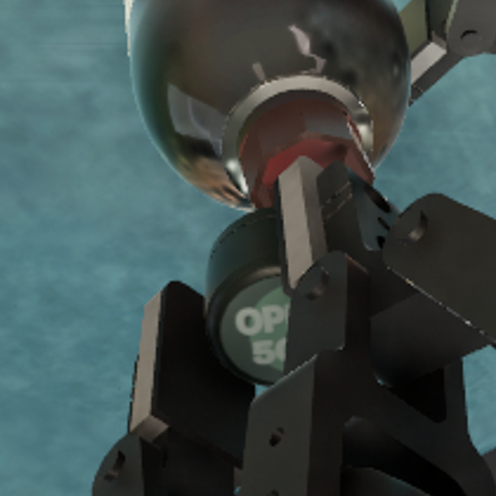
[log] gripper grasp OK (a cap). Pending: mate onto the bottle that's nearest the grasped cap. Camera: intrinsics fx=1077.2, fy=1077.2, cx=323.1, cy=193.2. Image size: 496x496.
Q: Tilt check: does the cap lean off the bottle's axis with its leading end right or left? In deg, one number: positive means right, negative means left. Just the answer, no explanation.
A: 6

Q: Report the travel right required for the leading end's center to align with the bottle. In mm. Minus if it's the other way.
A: 9.9

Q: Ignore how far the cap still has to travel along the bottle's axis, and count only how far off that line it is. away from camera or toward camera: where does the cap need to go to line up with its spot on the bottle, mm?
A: toward camera, 11.0 mm

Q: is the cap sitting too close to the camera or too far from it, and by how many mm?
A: too far from the camera, 11.0 mm
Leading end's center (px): (283, 270)
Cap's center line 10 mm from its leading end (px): (286, 301)
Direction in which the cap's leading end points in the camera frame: [-0.08, -0.51, 0.86]
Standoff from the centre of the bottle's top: 7.9 mm
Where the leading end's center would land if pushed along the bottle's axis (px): (277, 247)
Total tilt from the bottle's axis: 6 deg
